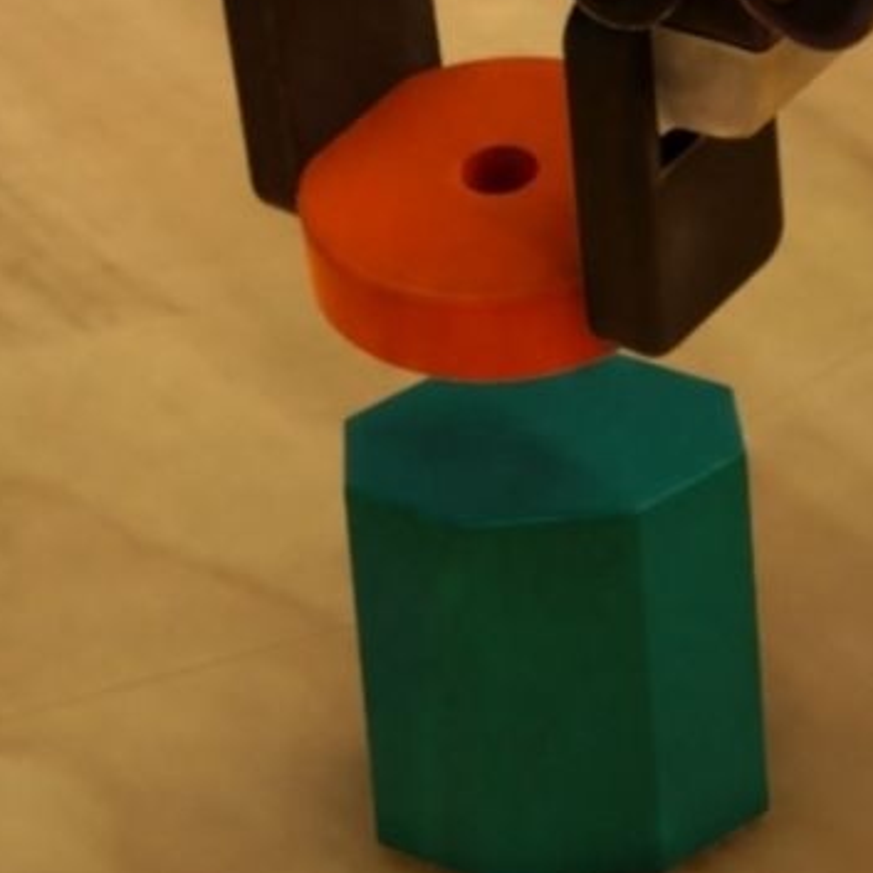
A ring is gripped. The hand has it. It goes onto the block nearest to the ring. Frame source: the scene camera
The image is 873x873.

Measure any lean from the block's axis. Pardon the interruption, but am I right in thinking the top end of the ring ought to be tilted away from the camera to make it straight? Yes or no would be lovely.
Yes
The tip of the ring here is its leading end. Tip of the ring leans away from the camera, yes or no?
Yes
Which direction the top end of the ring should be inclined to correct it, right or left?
It should be inclined to the right.
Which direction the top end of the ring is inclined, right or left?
It is inclined to the left.
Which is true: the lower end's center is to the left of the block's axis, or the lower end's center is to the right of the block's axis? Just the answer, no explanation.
Left
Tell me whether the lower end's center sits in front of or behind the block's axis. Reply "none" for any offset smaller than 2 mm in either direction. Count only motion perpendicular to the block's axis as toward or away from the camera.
none
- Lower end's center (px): (509, 257)
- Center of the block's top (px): (542, 433)
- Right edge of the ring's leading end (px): (708, 235)
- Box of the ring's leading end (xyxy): [310, 136, 708, 385]
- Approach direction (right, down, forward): [0.09, 0.92, 0.38]
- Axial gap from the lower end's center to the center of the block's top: 18 mm
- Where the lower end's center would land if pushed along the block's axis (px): (523, 431)
